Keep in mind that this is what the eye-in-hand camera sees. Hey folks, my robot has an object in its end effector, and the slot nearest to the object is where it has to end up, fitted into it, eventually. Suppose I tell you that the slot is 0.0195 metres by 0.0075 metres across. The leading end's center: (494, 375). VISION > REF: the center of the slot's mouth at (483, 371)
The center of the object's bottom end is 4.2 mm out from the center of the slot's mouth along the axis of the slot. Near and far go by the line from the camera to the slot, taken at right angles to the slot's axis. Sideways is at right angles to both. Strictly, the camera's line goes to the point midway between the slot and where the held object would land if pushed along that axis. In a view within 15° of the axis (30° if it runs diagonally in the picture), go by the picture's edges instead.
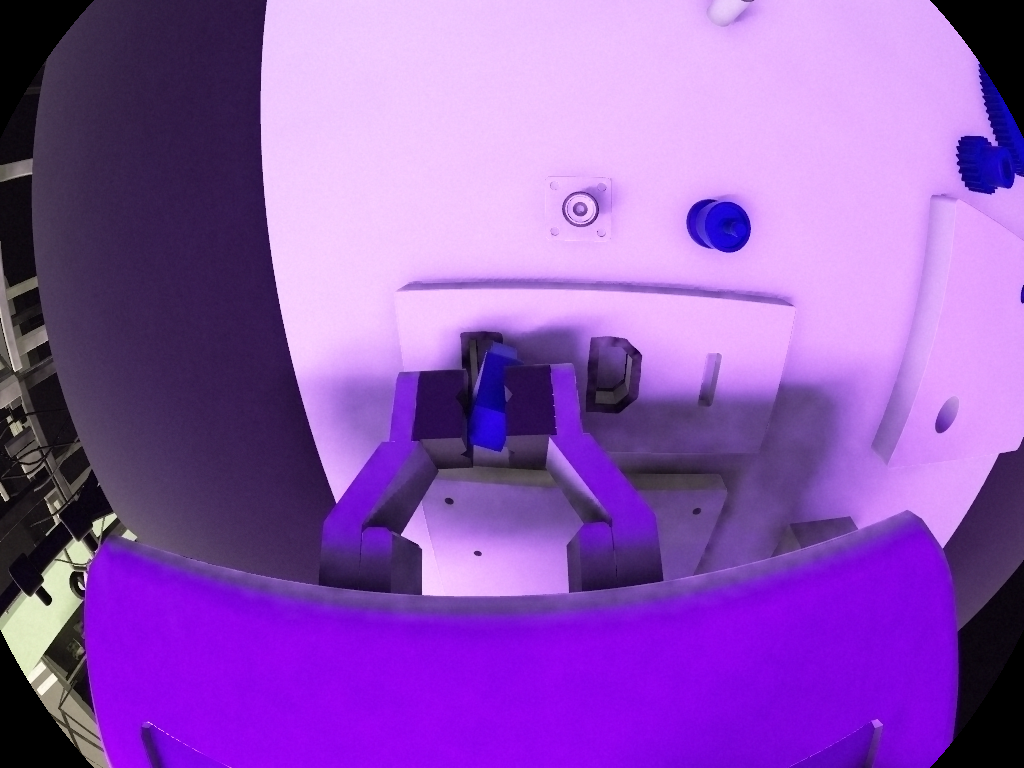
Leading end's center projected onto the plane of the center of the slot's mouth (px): (496, 368)
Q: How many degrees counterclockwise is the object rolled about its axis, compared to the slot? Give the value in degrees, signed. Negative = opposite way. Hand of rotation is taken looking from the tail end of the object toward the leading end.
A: -20.1
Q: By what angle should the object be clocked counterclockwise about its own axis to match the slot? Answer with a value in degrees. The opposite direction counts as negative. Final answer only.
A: 20.1
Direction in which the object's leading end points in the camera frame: [0.00, -0.45, 0.89]
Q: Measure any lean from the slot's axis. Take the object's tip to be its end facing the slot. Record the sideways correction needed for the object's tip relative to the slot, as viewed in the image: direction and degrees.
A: Right, 6.9°
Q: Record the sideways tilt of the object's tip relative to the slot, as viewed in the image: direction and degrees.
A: Left, 6.9°
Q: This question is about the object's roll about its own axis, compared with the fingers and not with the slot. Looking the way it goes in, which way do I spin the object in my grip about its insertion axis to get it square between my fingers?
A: Counterclockwise
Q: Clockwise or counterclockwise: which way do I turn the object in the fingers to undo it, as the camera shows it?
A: counterclockwise
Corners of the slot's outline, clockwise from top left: (468, 339), (494, 339), (497, 402), (472, 401)
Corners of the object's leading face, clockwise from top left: (493, 341), (516, 348), (494, 406), (473, 400)
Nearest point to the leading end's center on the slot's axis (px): (480, 378)
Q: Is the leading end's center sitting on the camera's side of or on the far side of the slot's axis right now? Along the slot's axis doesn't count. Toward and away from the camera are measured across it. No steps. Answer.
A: Camera's side
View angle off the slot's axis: 27.2 deg
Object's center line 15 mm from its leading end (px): (491, 402)
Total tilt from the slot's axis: 7.3 deg
